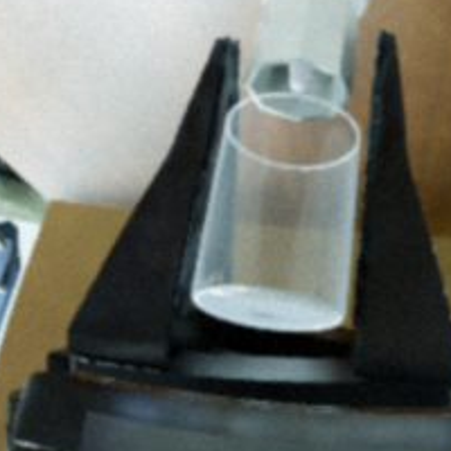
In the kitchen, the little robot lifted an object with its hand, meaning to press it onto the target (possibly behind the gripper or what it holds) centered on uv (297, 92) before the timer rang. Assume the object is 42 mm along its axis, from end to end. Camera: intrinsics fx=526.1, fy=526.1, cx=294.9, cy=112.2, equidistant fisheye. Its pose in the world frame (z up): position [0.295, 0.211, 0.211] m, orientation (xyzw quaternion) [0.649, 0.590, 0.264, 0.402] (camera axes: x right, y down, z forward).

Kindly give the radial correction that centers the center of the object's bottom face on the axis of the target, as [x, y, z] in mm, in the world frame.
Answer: [-2.3, 0.1, 0.0]
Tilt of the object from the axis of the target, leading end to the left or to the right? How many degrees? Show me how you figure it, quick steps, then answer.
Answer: Leading end at (292, 133)
30 mm back along its center line: (275, 258)
If it were straight, that would be at (273, 259)
The difference has a component of 1.9 px to the right
At about 4.98 px/mm, that's 1.9 / 4.98 = 0.4 mm
Its back end leans asin(0.4 / 30) = 1° that way, so its leading end points to the left
Answer: 1° left
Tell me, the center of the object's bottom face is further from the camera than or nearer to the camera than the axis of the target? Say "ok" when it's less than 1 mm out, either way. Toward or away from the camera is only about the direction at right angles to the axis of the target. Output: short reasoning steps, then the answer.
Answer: Leading end at (292, 133), target at (297, 92)
Gap along the axis ≈ 10.0 mm
Pushed straight on, it lands at (298, 97)
Its miss has a component of 5.4 px further from the camera
Scale that way ≈ 2.4 px/mm
Offset = 5.4 / 2.4 = 2.3 mm
Answer: Further
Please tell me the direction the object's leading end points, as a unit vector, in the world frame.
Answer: [0.04, -0.02, -1.00]
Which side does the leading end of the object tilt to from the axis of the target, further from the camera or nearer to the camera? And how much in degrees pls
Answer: 3° further
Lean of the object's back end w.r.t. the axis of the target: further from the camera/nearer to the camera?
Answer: Nearer
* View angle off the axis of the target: 55°
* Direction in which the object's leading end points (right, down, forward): [0.12, -0.81, 0.57]
